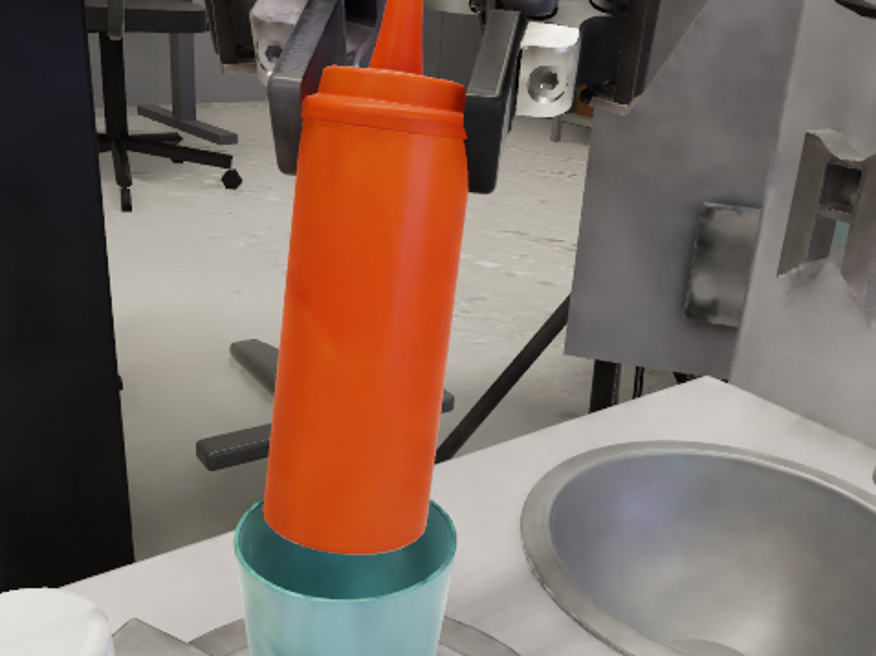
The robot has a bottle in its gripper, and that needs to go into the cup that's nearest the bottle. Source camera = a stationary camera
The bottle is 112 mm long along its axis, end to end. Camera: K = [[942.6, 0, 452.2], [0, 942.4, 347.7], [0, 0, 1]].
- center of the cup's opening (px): (347, 533)
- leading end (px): (345, 519)
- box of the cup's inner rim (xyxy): [239, 479, 451, 599]
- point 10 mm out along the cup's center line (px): (348, 494)
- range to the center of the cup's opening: 21.3 cm
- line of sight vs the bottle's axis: 65.9°
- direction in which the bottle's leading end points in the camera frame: [-0.13, 0.97, 0.23]
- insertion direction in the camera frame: [-0.07, 0.92, 0.38]
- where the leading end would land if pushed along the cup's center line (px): (344, 541)
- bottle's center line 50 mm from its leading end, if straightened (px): (351, 301)

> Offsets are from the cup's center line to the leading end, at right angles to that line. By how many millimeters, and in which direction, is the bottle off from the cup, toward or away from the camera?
3 mm toward the camera

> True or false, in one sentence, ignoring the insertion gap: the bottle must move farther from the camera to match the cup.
True, it must move farther from the camera.

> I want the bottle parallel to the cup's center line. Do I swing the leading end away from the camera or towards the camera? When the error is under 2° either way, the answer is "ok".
away

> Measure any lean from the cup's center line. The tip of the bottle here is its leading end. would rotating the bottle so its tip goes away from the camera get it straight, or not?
yes

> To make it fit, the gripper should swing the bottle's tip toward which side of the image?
Right

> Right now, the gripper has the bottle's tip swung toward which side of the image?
Left
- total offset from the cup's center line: 3 mm
